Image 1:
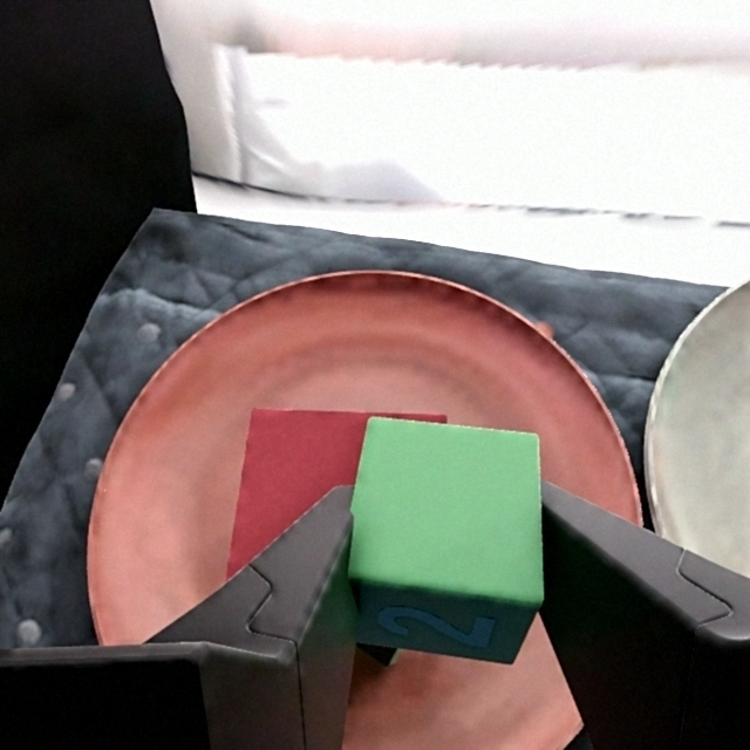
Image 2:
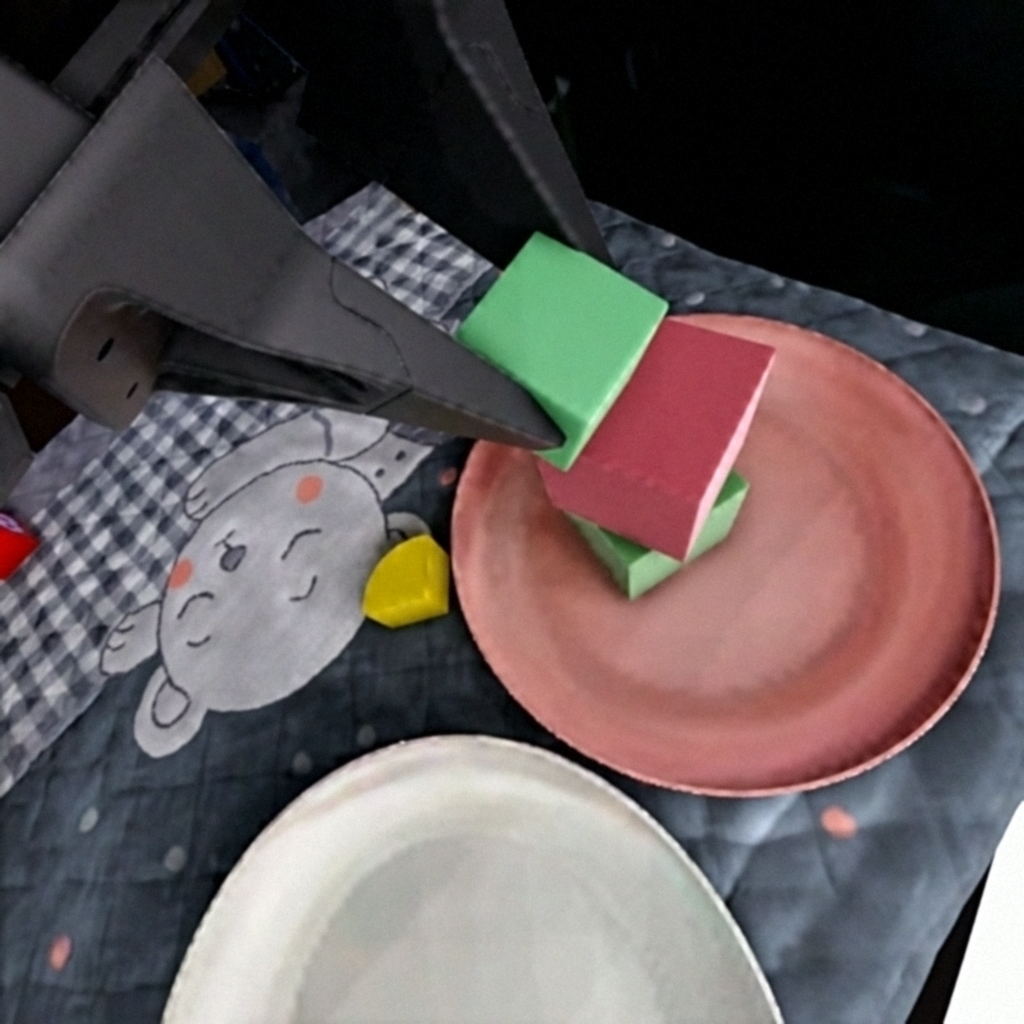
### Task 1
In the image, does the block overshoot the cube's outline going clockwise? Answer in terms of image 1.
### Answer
Yes.

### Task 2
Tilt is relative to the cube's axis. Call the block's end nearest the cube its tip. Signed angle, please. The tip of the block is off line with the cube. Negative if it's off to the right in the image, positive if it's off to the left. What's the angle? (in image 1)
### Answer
3°

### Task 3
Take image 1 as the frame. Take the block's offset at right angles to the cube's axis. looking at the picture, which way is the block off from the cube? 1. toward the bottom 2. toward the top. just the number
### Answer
1

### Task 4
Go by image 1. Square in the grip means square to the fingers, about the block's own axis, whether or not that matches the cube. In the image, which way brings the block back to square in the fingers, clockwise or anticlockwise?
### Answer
anticlockwise

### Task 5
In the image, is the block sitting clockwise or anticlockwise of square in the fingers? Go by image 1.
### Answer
clockwise

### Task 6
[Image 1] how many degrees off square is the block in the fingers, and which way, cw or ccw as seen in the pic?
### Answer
10° cw

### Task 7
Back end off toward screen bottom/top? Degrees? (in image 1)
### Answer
Toward screen top, 18°

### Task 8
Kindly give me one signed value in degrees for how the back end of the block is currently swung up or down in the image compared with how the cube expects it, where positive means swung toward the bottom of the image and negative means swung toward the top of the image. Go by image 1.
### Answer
-18°

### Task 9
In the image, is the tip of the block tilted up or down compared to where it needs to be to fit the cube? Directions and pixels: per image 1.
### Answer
down

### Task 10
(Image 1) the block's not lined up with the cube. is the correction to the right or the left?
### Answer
to the left

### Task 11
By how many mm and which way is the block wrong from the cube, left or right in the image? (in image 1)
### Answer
22.1 mm right
